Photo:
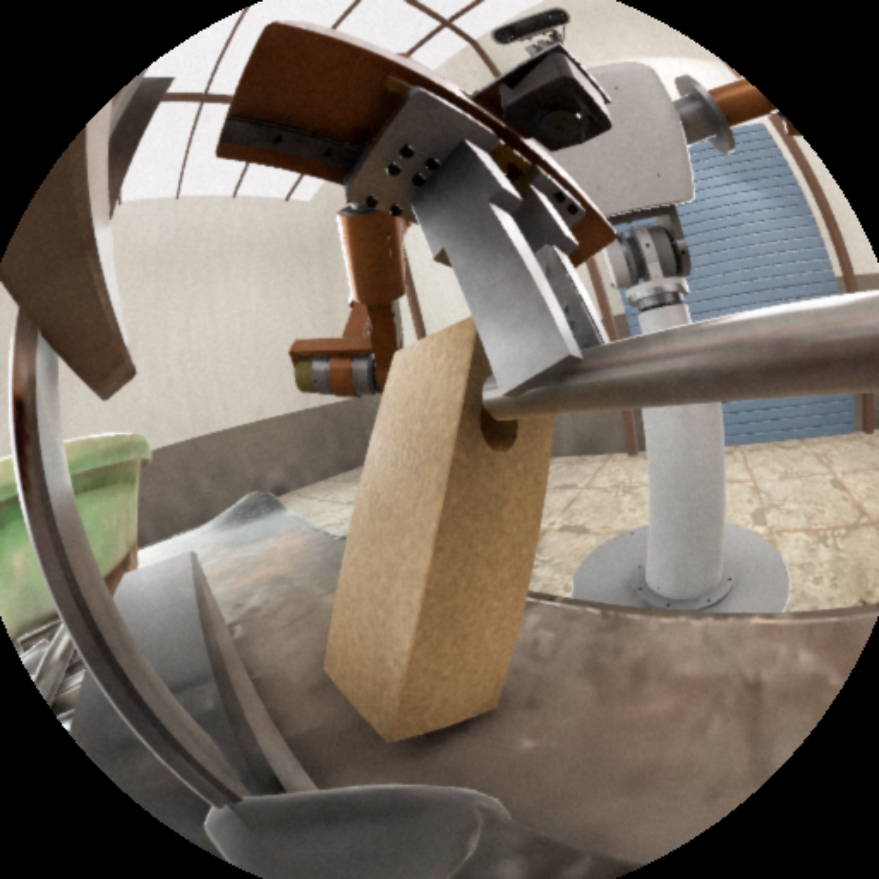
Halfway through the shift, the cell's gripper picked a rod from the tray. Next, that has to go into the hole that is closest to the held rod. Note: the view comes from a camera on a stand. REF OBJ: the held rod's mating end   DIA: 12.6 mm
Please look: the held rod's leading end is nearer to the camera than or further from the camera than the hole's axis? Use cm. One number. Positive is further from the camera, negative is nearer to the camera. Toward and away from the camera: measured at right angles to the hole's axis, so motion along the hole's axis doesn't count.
-0.36

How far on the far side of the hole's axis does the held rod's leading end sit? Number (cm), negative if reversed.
-0.36

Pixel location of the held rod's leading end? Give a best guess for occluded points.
(494,398)

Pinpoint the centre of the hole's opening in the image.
(500,422)

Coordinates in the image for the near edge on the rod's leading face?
(478,400)

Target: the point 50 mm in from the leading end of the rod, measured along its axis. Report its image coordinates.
(714,361)

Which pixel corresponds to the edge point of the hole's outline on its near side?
(480,426)

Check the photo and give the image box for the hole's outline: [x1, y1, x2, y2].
[479, 393, 518, 452]

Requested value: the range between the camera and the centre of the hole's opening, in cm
8.3 cm

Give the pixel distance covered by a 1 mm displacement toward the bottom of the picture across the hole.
4.0

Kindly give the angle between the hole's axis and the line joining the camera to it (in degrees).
51°

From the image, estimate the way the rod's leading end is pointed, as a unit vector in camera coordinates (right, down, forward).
[-0.64, 0.06, 0.77]

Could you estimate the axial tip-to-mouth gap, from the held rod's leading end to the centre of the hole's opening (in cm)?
0.21 cm

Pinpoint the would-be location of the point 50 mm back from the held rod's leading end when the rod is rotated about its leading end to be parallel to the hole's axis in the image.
(714,361)

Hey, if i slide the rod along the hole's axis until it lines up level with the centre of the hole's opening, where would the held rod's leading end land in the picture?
(487,399)
